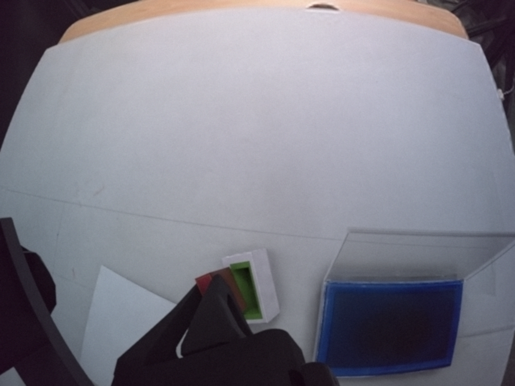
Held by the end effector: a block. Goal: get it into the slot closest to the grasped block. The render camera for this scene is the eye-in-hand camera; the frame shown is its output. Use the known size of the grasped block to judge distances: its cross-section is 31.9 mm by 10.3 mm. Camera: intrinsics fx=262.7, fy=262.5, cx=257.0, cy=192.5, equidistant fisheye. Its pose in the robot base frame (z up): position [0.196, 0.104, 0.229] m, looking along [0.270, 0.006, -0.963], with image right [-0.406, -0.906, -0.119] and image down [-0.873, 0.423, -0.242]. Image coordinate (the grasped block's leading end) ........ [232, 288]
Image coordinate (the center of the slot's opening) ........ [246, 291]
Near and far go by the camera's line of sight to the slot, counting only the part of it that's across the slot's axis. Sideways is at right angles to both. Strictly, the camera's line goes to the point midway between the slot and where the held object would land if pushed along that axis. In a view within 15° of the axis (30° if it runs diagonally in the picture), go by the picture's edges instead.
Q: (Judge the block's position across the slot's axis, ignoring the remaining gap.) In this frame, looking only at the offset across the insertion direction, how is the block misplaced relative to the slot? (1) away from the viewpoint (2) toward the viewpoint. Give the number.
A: 1

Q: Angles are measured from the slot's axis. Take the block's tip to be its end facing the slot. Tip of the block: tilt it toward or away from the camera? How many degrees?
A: Toward, 18°

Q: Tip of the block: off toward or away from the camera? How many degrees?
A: Away, 18°

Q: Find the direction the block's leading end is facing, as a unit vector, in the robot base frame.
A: [0.03, -0.07, -1.00]

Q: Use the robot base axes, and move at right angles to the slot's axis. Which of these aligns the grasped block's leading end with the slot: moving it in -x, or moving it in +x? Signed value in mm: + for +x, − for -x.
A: -5.8

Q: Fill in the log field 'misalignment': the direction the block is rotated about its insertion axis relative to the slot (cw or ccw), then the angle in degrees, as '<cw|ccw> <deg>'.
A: ccw 12

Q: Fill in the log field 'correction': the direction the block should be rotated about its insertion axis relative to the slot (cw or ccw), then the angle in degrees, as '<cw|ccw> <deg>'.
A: cw 12

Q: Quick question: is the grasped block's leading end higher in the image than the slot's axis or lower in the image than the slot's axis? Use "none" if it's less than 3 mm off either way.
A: higher

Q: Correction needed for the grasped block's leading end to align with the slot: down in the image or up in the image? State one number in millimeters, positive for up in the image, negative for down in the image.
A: -6.2

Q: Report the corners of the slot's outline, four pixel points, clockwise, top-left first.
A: [232, 269], [248, 266], [259, 313], [243, 314]

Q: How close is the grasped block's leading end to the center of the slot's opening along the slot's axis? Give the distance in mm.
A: 4.7 mm

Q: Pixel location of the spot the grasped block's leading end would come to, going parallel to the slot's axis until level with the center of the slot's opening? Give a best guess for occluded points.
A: [235, 287]
